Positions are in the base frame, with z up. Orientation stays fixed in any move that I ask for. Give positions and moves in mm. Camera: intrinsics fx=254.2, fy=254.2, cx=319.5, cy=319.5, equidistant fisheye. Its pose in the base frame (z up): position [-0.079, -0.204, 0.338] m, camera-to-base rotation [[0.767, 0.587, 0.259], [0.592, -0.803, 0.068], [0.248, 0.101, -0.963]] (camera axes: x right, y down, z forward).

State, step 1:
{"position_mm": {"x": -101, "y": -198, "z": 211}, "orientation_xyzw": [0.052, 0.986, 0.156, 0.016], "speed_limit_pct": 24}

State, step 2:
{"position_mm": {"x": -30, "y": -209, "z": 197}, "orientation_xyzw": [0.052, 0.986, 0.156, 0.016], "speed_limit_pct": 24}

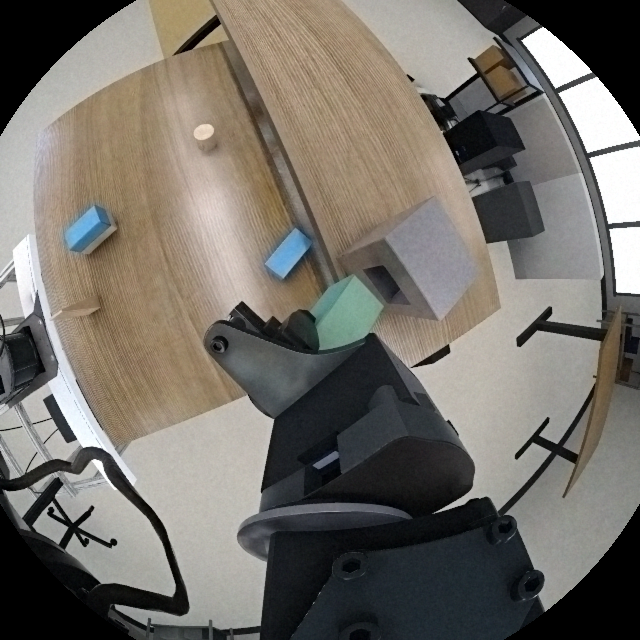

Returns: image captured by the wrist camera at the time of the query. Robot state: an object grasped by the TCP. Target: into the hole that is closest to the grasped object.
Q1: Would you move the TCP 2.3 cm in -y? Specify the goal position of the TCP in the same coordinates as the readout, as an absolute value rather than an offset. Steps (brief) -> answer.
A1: Now at {"x": -30, "y": -209, "z": 197}
Move by {"x": 0, "y": -23, "z": 0}
x: -30 + 0 = -30
y: -209 - 23 = -232
z: 197 + 0 = 197
=> {"x": -30, "y": -232, "z": 197}
